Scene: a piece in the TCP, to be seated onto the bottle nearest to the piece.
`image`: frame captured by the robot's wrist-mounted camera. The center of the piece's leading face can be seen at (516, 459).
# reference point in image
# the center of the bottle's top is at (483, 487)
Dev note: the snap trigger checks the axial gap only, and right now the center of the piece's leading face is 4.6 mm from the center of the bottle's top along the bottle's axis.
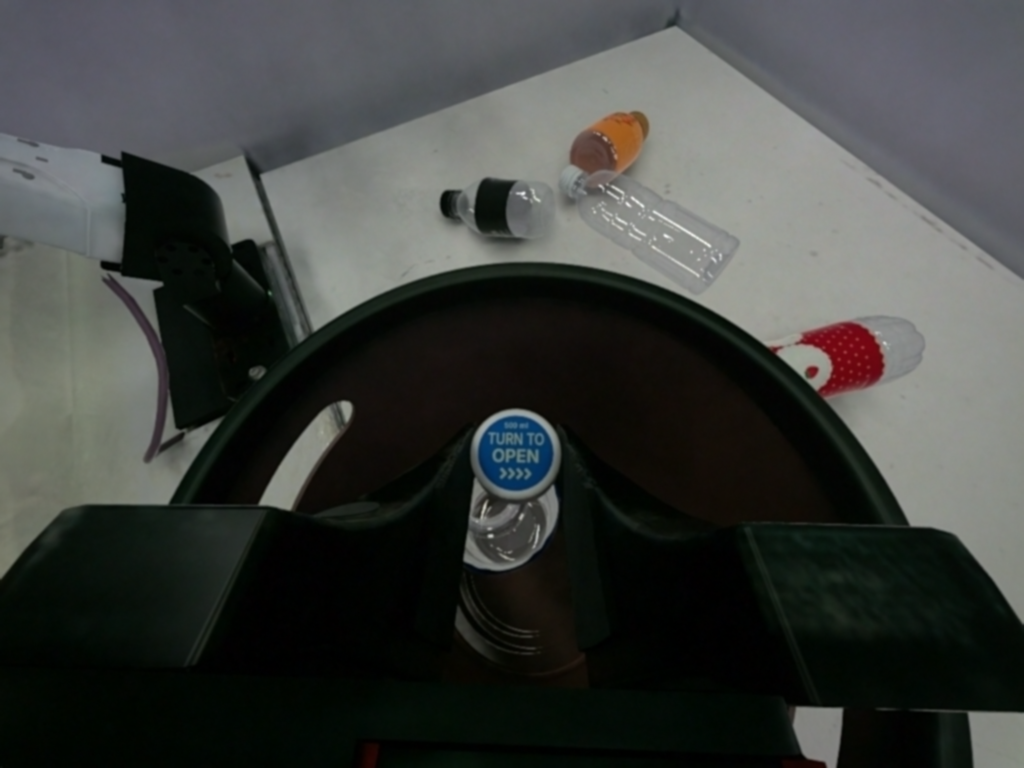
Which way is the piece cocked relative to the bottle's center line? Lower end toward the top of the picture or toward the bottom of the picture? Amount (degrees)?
Up, 3°

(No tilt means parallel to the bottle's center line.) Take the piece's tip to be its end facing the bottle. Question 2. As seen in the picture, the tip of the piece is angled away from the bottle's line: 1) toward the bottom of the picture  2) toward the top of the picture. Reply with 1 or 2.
2

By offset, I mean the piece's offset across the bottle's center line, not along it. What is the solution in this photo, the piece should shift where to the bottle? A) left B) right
A

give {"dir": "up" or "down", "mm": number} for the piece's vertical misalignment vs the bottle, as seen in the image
{"dir": "up", "mm": 9}

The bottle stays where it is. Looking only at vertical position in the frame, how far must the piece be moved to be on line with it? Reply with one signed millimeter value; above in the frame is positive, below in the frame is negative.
-9 mm
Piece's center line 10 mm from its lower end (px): (515, 454)
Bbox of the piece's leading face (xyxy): [473, 418, 559, 504]
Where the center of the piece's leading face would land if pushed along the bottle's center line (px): (516, 462)
